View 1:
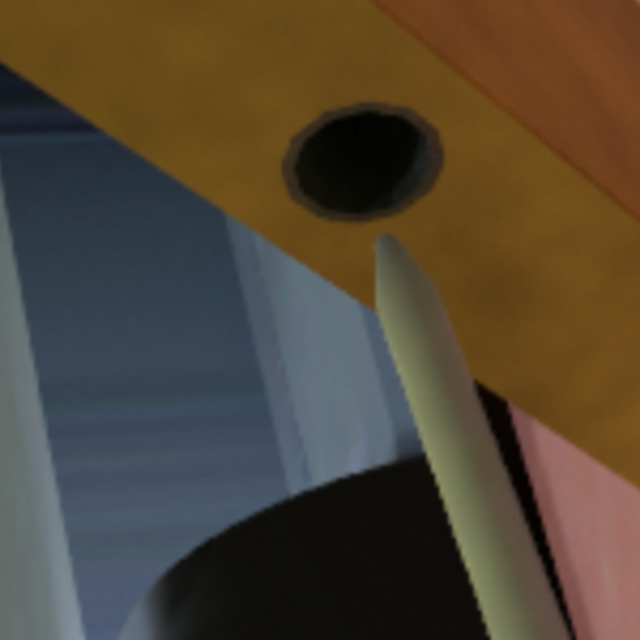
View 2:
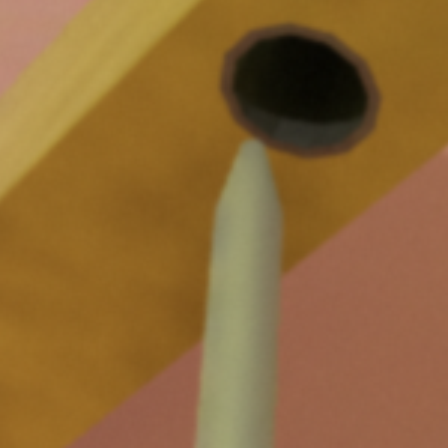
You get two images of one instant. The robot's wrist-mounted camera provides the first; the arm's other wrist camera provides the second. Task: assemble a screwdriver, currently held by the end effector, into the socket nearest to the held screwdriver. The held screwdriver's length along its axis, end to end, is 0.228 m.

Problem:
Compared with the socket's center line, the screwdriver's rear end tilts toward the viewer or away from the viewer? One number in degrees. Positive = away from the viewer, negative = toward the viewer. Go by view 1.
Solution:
-13
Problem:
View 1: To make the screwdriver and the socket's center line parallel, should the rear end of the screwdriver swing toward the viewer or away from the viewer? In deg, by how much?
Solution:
Away, 13°
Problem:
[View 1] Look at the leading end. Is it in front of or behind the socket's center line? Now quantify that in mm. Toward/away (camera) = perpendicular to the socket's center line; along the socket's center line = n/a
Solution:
Behind, 2 mm
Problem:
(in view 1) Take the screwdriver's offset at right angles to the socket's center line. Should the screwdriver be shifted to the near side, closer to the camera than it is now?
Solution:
Yes
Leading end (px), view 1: (387, 243)
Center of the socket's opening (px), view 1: (364, 164)
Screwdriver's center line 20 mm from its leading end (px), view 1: (451, 423)
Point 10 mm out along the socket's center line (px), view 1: (396, 274)
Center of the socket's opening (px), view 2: (299, 92)
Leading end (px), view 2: (252, 149)
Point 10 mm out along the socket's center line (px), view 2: (259, 188)
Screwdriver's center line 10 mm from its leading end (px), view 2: (246, 248)
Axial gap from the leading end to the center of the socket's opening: 6 mm
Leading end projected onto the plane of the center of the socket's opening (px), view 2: (275, 97)
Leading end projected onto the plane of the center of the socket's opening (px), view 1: (369, 182)
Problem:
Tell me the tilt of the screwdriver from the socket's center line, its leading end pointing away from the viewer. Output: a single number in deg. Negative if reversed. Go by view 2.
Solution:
7
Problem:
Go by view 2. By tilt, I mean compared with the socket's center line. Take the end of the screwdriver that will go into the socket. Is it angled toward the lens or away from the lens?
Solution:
Away from the lens
